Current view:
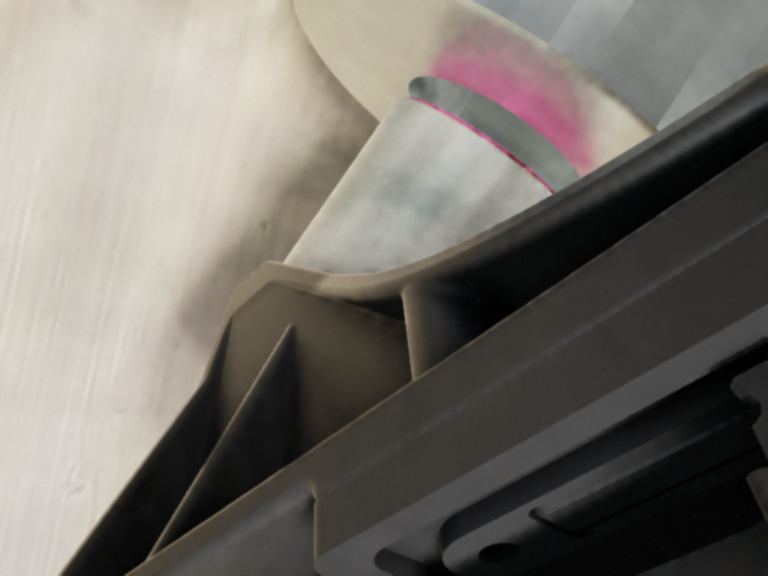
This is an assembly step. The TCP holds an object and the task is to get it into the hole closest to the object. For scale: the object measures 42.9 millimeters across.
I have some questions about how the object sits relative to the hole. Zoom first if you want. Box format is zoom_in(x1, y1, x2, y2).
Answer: zoom_in(280, 0, 660, 380)
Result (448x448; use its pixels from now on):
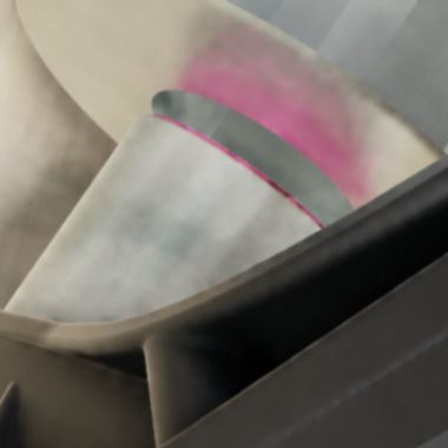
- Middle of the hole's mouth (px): [251, 168]
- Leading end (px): [240, 184]
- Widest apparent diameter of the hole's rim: 244 px
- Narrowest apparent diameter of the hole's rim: 73 px
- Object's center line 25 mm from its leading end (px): [158, 299]
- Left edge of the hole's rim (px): [151, 101]
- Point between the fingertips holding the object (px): [63, 379]
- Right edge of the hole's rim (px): [352, 235]
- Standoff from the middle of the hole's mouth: 4.6 mm
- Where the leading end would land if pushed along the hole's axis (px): [254, 162]
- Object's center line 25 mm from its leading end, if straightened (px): [162, 301]
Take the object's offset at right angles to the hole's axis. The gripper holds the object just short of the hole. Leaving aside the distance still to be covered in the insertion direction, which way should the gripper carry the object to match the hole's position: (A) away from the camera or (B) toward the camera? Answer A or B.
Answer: A
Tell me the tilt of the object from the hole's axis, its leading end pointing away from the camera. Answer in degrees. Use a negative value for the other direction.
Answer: -6
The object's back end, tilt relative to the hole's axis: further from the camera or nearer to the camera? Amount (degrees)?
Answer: Further, 6°
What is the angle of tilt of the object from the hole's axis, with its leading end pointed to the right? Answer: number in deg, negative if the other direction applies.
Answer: 1
